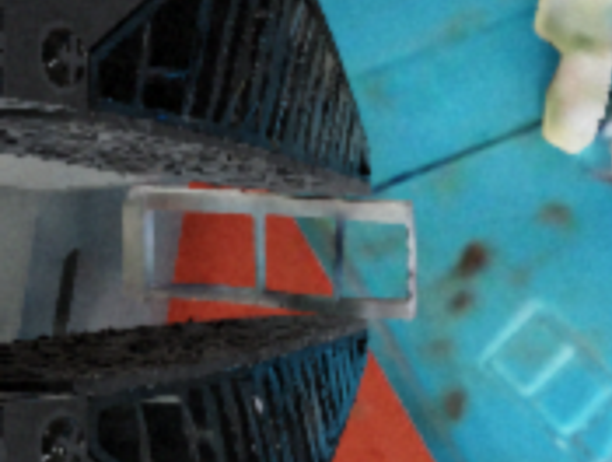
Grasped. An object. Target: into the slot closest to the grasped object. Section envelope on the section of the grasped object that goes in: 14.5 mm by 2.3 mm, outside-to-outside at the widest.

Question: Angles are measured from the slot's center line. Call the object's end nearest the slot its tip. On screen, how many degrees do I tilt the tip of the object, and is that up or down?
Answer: 5°, up
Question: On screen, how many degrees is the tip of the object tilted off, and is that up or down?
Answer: 5°, down
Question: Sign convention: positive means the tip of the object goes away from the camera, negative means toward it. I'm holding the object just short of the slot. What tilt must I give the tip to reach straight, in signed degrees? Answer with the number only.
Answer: -18
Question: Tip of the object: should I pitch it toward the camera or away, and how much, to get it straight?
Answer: Toward, 18°
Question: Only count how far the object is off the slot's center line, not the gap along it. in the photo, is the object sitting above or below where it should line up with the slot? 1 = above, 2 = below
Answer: 1
